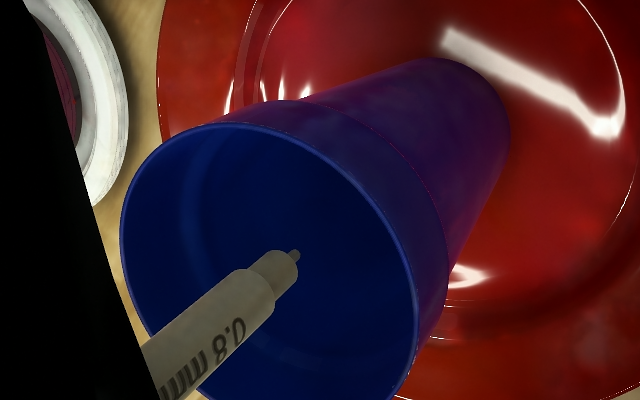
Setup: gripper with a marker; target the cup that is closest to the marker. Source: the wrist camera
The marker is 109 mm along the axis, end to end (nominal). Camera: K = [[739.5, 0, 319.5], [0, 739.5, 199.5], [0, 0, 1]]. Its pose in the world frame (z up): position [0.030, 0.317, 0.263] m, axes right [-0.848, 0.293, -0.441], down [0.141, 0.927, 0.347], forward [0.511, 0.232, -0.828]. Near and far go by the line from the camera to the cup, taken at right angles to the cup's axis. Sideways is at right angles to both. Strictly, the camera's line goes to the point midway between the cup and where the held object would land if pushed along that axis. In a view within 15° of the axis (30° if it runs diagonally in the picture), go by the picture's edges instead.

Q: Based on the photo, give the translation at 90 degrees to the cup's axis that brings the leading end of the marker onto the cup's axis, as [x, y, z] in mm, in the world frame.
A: [24.6, 13.0, 0.0]
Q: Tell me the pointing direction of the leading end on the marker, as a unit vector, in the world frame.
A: [0.01, -0.01, -1.00]
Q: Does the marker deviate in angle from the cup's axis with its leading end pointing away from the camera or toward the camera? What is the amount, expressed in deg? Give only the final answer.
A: 0 deg
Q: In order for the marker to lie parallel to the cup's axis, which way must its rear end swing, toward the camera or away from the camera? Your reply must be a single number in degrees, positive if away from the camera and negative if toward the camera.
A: 0
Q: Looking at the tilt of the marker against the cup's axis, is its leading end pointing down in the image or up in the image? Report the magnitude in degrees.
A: 0 deg
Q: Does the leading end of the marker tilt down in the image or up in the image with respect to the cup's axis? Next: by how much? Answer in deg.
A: 0 deg
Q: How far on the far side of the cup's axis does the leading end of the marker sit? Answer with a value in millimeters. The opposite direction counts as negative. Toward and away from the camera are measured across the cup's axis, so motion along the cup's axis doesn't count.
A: -27.8
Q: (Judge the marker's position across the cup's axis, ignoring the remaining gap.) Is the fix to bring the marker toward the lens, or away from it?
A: Away from the lens, 27.8 mm.
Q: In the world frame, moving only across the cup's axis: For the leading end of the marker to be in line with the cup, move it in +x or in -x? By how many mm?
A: +x, 24.6 mm
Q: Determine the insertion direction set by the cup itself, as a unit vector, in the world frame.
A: [0.00, 0.00, -1.00]
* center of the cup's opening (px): (256,288)
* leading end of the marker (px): (297,252)
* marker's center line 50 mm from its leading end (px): (159,376)
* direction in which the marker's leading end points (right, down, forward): [0.43, -0.35, 0.83]
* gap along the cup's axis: 12.9 mm
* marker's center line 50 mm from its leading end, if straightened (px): (157,374)
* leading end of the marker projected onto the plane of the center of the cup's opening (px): (322,230)
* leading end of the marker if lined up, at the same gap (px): (229,311)
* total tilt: 0 deg
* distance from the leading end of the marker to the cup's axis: 27.8 mm
